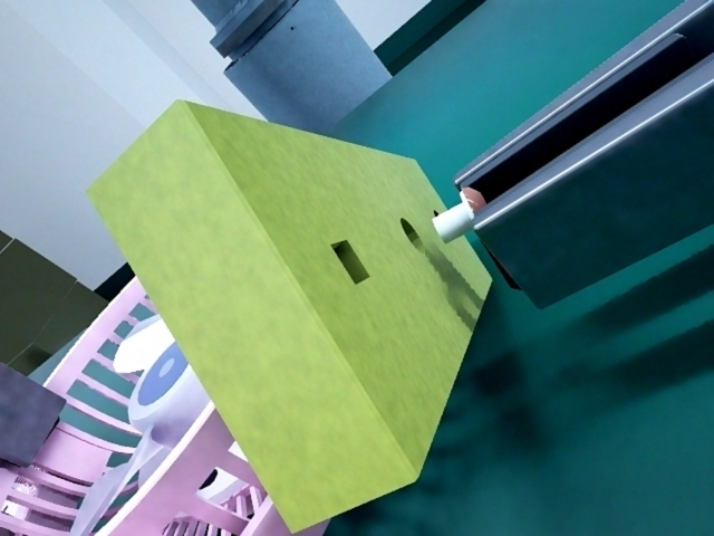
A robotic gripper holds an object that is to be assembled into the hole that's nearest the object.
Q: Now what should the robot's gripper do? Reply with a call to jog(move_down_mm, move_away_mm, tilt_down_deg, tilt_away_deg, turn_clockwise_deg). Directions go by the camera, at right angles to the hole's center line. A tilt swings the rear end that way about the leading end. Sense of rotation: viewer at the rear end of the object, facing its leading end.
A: jog(-2.6, -1.0, -5, -3, 0)

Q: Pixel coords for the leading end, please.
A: [439, 231]

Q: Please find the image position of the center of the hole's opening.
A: [412, 235]

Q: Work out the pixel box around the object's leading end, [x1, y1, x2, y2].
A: [432, 218, 446, 244]

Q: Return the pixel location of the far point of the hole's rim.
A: [417, 233]

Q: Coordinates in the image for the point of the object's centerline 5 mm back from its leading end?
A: [458, 221]

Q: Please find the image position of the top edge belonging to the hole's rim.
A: [401, 217]

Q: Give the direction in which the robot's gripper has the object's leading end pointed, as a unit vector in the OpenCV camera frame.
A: [-0.84, 0.45, 0.31]

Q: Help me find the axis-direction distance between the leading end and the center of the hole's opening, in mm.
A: 5.7

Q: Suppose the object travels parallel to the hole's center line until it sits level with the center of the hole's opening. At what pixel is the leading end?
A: [419, 244]

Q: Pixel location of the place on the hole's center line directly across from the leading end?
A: [432, 222]

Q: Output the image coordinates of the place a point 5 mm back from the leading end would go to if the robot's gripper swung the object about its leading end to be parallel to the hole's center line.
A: [457, 219]
